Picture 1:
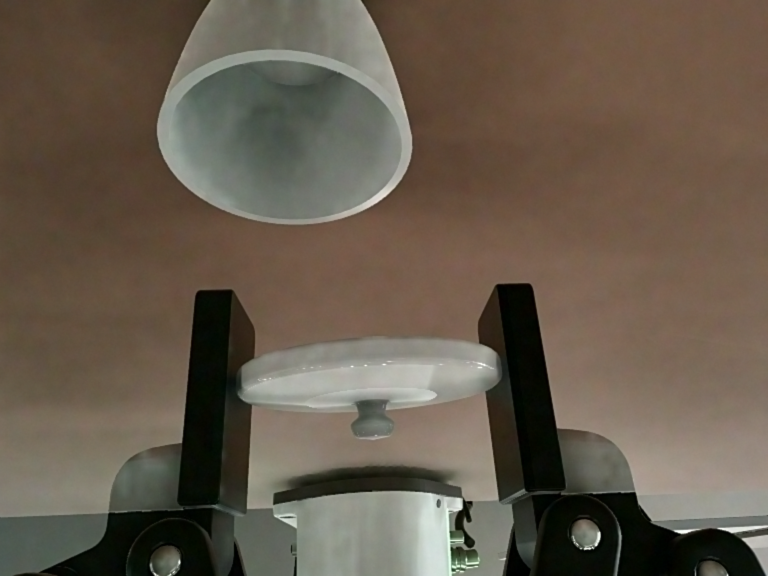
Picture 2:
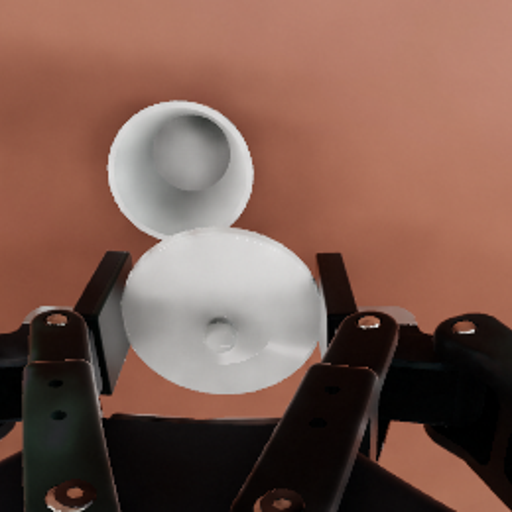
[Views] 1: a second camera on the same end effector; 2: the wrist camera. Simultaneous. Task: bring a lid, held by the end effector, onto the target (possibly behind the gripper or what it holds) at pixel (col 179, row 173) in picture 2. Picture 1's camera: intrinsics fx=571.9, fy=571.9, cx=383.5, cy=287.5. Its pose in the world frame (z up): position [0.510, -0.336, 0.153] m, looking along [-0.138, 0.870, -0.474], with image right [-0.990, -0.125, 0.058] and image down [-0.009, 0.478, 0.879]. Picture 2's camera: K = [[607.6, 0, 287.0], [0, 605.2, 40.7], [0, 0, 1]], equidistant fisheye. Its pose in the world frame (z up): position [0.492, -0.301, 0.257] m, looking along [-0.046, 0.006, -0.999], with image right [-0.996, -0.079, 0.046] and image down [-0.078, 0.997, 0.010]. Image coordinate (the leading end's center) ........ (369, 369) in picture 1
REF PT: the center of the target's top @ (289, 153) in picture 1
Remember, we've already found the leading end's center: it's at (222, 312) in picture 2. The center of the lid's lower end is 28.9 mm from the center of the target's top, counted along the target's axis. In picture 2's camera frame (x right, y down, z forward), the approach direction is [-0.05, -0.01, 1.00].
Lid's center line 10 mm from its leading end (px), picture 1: (372, 420)
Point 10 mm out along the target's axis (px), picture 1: (288, 199)
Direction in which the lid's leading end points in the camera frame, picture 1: [-0.07, -0.94, 0.34]
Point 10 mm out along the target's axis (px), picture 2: (175, 182)
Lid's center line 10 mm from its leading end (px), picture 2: (220, 334)
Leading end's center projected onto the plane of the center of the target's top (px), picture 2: (227, 270)
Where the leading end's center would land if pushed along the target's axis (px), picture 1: (363, 246)

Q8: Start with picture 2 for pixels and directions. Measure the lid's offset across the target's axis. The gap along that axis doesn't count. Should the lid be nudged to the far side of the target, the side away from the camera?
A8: No

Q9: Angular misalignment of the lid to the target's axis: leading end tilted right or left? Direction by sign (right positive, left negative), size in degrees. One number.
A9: -3.3

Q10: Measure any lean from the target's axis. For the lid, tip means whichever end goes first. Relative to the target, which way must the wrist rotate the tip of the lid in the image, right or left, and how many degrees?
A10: Right, 3.3 degrees

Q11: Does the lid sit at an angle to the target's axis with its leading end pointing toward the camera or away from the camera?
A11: Toward

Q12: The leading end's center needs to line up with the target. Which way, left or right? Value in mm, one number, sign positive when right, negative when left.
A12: -22

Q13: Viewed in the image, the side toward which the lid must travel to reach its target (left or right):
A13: Left
